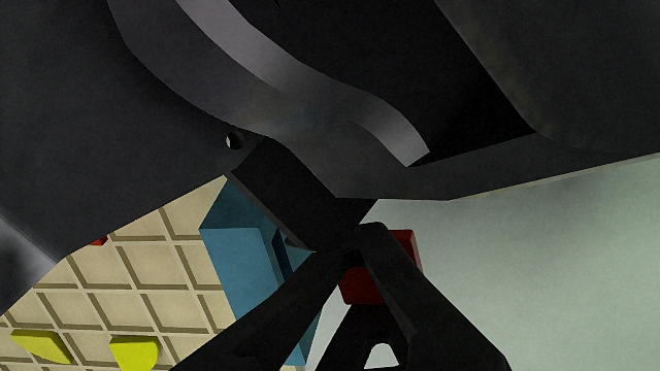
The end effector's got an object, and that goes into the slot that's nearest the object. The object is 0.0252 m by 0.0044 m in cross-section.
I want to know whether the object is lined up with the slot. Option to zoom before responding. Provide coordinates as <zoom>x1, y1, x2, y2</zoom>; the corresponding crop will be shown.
<zoom>220, 130, 440, 350</zoom>
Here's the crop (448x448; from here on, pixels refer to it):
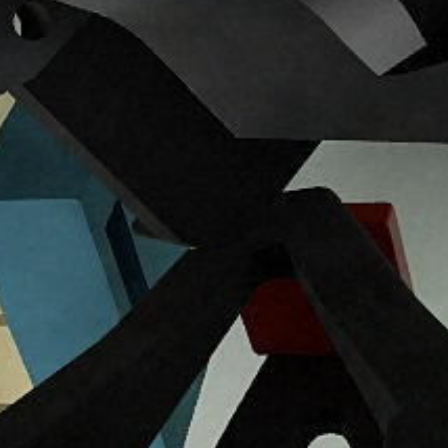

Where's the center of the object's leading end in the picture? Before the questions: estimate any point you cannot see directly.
(236, 283)

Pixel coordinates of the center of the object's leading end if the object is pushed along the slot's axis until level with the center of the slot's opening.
(125, 283)

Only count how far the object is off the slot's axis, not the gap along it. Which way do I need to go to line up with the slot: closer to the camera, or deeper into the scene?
Deeper into the scene.

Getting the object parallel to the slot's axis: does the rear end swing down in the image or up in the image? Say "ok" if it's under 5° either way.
ok

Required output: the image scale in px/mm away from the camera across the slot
2.4

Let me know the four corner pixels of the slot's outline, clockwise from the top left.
(118, 195), (162, 331), (150, 365), (104, 227)

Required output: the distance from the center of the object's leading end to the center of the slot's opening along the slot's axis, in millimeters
17.2 mm

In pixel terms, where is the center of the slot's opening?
(135, 282)

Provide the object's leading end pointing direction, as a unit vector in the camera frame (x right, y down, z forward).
[-0.93, 0.05, 0.37]

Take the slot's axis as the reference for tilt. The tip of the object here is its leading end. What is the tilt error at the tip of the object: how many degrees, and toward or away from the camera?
5° away from the camera

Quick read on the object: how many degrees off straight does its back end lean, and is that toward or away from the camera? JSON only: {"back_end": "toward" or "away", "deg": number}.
{"back_end": "toward", "deg": 5}

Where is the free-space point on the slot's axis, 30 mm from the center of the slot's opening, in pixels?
(329, 281)

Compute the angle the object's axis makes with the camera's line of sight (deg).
68°

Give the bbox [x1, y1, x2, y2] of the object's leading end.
[209, 205, 260, 357]
